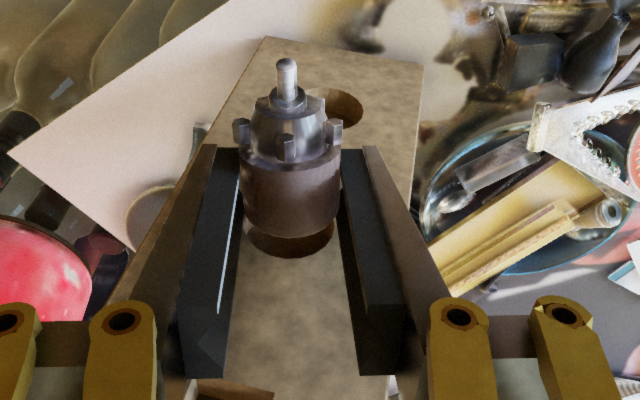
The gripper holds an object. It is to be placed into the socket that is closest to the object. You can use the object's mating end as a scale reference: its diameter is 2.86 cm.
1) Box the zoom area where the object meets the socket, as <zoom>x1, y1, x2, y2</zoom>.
<zoom>90, 30, 410, 350</zoom>
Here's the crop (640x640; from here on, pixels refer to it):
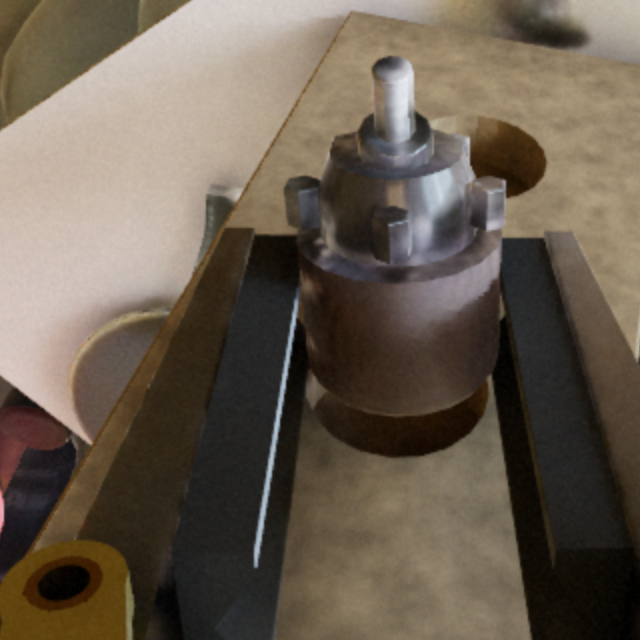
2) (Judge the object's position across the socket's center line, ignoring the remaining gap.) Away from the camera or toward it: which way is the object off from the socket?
toward
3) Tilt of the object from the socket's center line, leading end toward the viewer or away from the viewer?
toward
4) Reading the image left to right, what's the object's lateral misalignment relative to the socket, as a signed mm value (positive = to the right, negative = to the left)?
+0.7 mm
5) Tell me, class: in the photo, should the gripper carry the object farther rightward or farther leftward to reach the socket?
It should carry it farther leftward.
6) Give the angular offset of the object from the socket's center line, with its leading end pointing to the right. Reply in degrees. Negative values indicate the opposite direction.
+5
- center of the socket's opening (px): (398, 384)
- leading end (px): (404, 364)
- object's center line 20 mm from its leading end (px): (399, 250)
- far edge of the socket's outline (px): (403, 319)
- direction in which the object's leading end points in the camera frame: [0.00, 0.83, 0.56]
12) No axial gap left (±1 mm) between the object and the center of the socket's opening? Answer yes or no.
no
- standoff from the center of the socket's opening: 8.3 mm
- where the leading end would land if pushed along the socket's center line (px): (401, 399)
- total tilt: 13 deg
